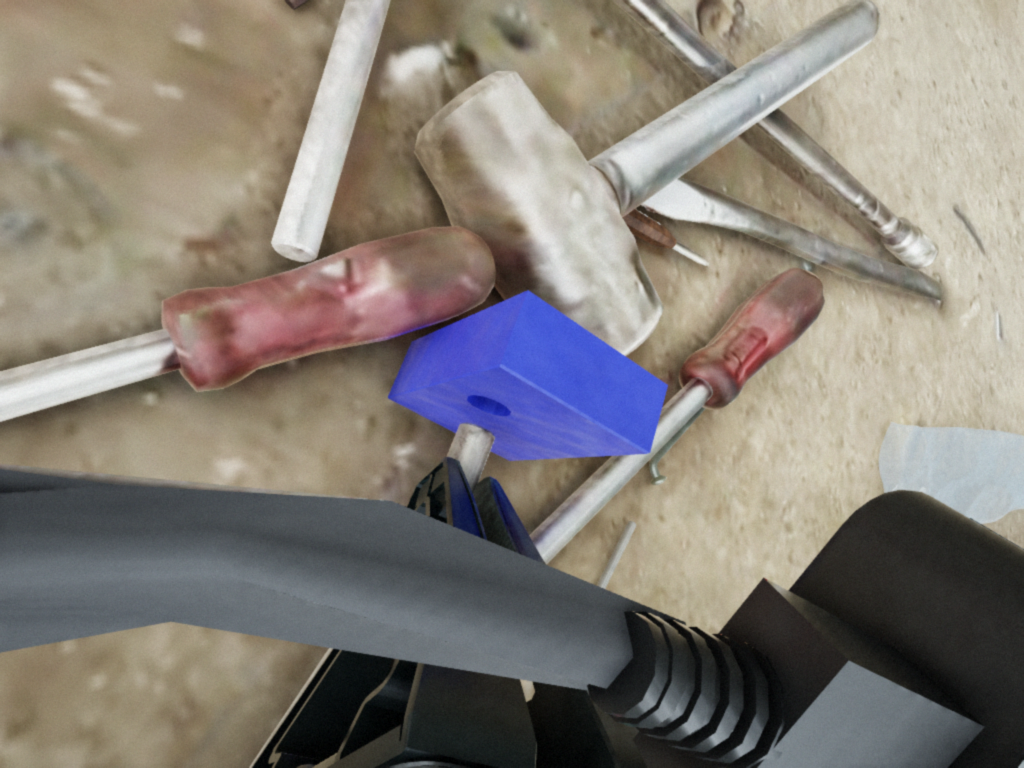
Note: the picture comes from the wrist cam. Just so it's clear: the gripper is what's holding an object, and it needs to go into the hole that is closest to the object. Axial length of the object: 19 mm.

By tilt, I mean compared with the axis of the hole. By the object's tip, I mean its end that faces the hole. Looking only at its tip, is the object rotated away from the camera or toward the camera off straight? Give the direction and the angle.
Toward the camera, 3°
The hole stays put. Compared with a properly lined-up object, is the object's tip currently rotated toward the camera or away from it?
The tip is rotated 3° toward the camera.
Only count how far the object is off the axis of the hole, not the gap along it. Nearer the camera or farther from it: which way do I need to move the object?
Nearer the camera.
